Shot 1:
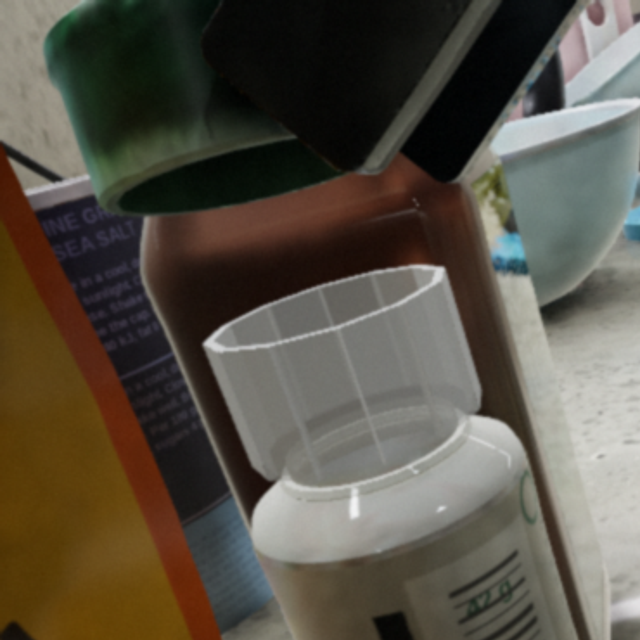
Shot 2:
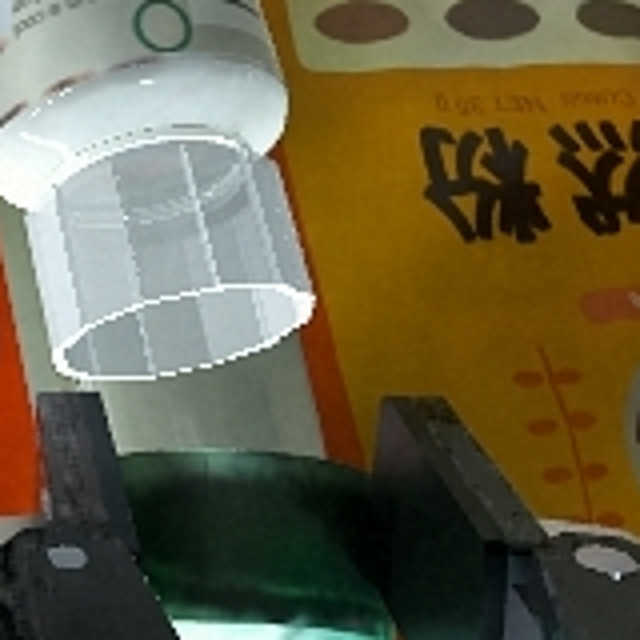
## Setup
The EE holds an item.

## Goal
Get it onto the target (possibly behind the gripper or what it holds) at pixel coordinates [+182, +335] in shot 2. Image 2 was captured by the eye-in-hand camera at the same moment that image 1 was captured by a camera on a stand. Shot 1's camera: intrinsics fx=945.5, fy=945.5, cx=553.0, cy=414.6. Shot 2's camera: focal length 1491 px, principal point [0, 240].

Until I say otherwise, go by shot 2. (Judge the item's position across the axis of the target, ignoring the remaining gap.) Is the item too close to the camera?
No.
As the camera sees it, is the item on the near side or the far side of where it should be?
the far side
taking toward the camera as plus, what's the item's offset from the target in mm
-3 mm
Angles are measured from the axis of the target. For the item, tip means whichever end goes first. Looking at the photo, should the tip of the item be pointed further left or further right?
It should be pointed further left.
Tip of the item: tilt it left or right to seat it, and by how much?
Left by 12.9°
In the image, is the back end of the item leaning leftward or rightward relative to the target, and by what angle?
Leftward, 12.9°
